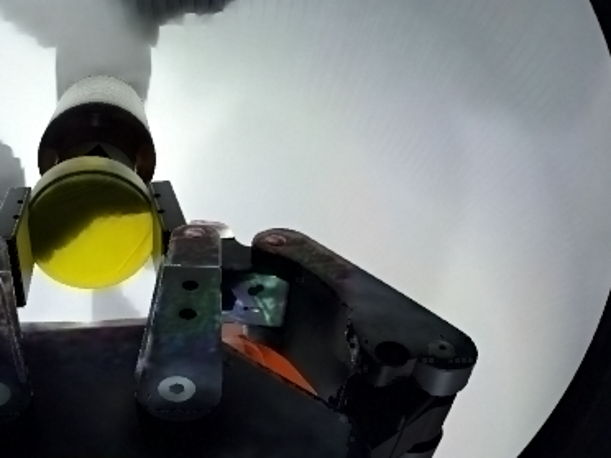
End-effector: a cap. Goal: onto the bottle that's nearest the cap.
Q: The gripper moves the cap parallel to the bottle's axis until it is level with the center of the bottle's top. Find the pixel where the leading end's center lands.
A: [93, 182]
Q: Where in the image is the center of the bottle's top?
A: [94, 182]
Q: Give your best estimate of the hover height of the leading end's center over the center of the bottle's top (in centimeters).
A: 2.86 cm
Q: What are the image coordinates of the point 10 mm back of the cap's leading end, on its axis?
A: [90, 230]
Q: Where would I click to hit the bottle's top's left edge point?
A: [51, 178]
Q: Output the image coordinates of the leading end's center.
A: [90, 213]
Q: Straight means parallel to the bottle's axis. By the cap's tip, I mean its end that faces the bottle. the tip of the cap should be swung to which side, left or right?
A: right
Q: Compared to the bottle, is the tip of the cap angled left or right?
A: Left.
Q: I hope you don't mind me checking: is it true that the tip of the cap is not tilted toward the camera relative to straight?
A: No
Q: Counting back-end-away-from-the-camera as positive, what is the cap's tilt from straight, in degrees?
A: 5.7 degrees
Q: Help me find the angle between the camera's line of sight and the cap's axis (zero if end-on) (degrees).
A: 29.8°
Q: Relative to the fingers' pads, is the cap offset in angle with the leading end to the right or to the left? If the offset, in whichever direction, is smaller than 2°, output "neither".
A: neither
